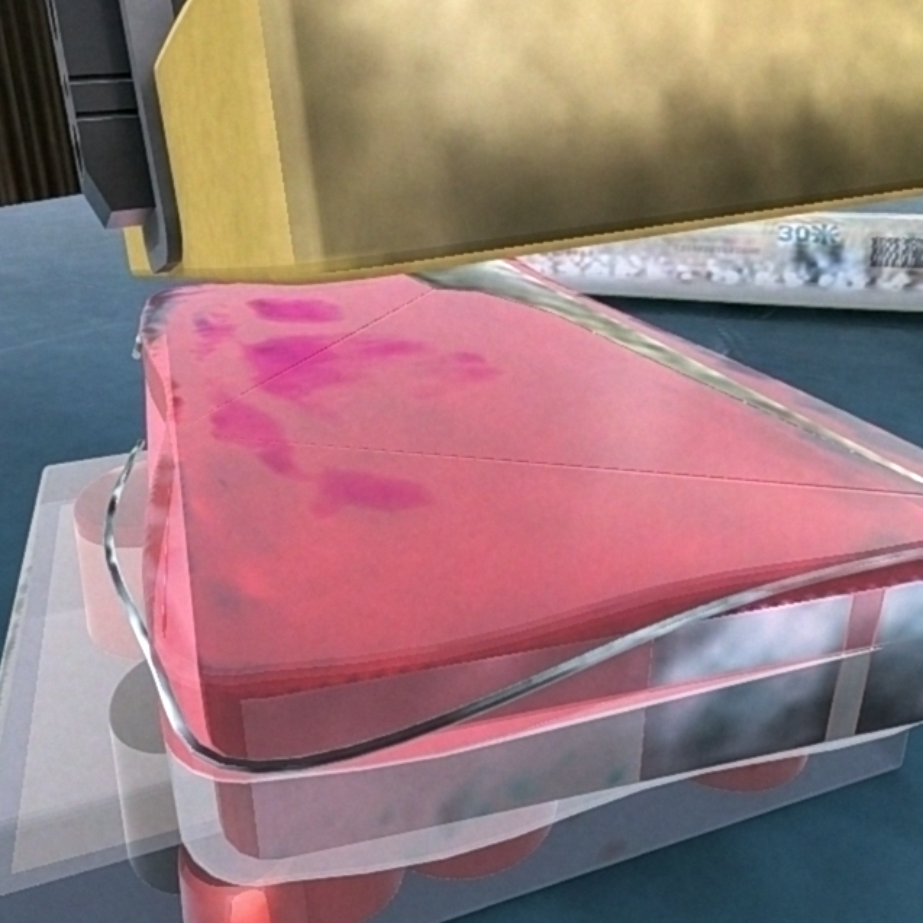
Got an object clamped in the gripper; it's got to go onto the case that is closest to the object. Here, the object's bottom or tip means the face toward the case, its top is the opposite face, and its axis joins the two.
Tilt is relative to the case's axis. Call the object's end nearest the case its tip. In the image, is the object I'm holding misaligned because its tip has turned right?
Yes
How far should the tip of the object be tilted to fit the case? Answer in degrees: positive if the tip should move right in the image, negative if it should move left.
-5°
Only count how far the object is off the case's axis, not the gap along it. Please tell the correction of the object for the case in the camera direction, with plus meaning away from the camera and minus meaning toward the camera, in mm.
-1.0 mm
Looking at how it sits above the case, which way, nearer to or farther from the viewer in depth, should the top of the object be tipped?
Toward the viewer
